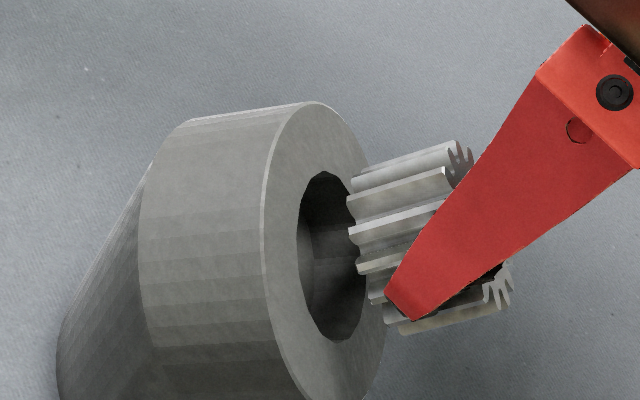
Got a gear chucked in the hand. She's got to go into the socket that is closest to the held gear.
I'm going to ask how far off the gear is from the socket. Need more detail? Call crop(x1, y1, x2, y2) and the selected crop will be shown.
crop(240, 100, 540, 400)
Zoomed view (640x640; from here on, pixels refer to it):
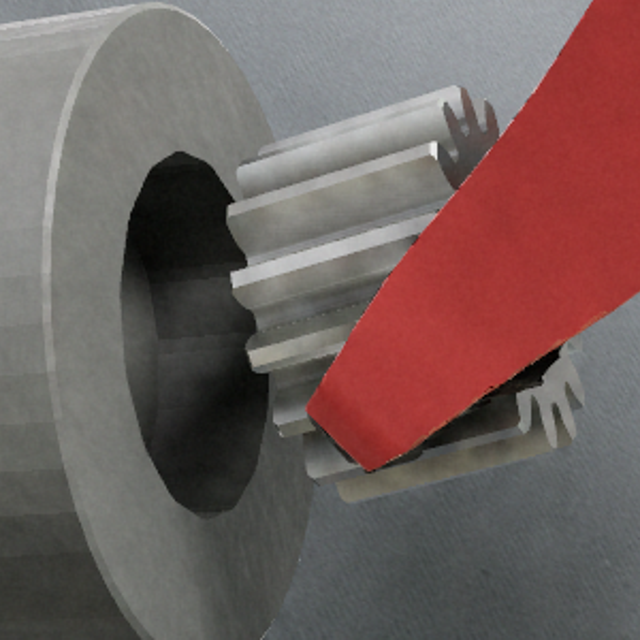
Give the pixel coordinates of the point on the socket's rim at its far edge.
[267, 328]
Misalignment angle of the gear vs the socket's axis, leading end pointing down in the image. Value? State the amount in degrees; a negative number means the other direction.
10
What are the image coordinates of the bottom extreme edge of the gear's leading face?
[357, 503]
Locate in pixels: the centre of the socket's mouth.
[199, 334]
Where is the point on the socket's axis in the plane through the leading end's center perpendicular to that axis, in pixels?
[311, 324]
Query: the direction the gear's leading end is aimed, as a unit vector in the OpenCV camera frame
[-0.87, 0.27, 0.40]
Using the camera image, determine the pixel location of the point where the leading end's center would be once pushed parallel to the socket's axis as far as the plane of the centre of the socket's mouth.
[198, 334]
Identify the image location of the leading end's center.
[310, 324]
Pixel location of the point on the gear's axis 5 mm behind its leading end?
[349, 313]
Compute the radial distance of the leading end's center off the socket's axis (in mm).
0.4
